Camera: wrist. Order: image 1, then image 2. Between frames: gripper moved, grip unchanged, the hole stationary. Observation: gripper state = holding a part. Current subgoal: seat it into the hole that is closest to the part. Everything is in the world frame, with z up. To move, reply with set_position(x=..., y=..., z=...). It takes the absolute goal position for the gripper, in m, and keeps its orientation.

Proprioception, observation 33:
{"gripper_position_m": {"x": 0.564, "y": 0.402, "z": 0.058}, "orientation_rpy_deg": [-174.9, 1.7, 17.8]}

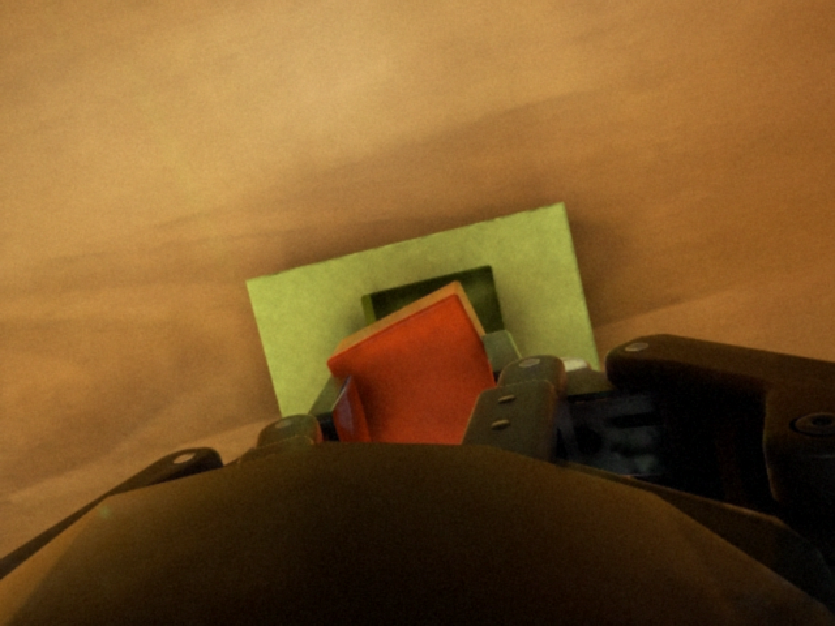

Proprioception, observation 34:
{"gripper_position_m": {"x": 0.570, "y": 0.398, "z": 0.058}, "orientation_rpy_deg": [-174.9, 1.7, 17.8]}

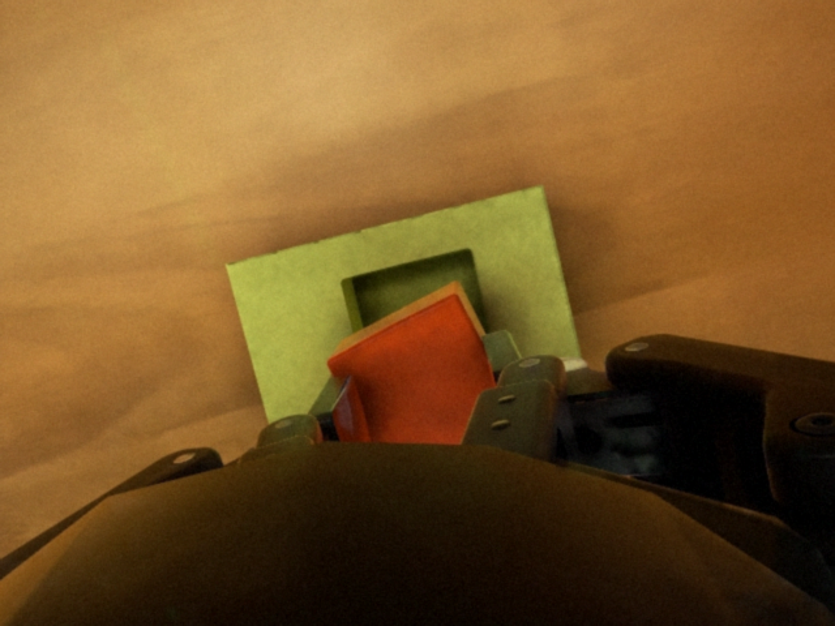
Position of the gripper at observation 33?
{"x": 0.564, "y": 0.402, "z": 0.058}
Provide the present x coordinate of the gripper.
0.570 m
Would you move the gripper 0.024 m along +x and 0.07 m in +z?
set_position(x=0.594, y=0.398, z=0.128)
